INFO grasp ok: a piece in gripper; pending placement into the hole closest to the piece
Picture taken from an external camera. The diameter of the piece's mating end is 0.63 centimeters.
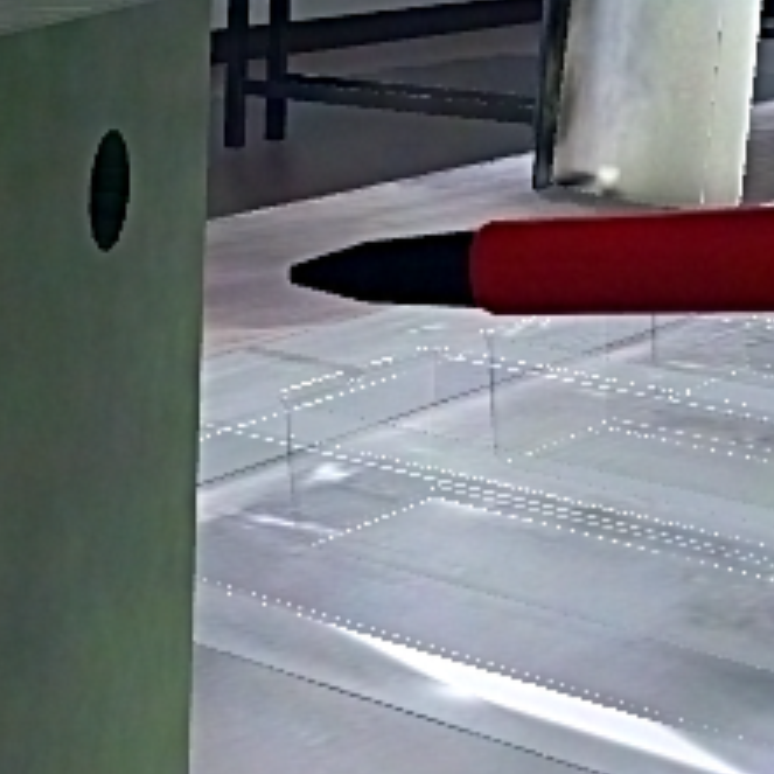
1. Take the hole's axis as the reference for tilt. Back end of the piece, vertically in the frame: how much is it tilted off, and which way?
6°, up
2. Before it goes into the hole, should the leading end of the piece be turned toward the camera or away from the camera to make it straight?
toward
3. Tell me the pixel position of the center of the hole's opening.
(109, 190)
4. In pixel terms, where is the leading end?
(291, 274)
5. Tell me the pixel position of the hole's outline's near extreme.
(89, 188)
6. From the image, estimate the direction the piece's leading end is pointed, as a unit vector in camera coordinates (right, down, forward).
[-0.89, 0.03, 0.45]
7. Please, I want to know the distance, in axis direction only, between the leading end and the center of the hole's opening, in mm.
13 mm
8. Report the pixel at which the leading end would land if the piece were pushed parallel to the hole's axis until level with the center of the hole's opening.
(99, 258)
